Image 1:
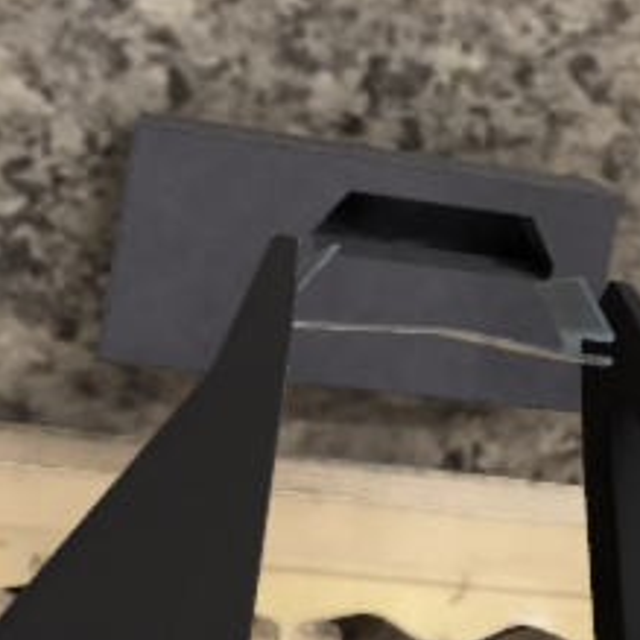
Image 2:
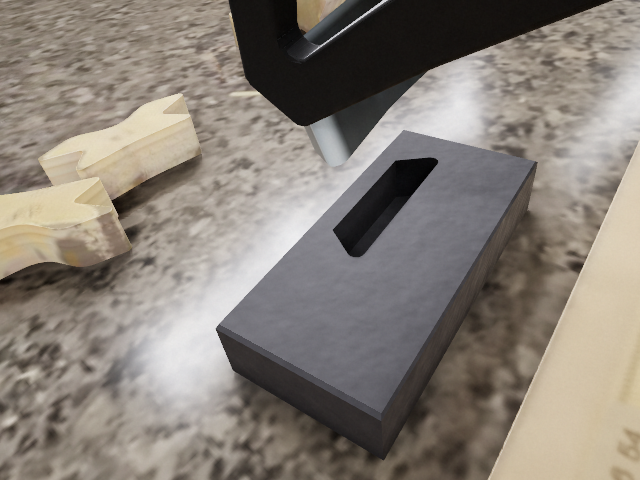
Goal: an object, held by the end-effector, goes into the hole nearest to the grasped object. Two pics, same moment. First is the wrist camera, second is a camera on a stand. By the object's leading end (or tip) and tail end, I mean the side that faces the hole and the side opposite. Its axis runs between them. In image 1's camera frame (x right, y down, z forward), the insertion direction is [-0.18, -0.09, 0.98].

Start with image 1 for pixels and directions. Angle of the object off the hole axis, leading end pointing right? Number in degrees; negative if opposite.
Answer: 0
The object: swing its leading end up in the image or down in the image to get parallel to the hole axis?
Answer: Up
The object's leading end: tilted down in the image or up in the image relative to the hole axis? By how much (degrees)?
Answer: Down, 18°
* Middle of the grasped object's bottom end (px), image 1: (425, 303)
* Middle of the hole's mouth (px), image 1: (437, 235)
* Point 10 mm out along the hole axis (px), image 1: (448, 249)
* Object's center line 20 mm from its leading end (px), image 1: (452, 303)
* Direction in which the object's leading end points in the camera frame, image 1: [-0.18, 0.22, 0.96]
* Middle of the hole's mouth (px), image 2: (384, 198)
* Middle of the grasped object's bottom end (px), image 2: (376, 106)
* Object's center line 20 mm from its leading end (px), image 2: (345, 17)
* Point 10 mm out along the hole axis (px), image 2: (383, 169)
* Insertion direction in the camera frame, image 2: [0.11, 0.72, 0.68]
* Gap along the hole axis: 33.5 mm
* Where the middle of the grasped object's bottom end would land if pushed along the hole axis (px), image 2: (381, 219)
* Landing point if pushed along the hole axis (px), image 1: (391, 247)
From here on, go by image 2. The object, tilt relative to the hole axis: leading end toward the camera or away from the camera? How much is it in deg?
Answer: Toward, 7°
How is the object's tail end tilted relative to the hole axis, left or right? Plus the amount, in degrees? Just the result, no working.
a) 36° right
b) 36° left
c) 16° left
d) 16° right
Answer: c
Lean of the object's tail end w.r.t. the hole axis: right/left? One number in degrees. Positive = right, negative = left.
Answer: -16
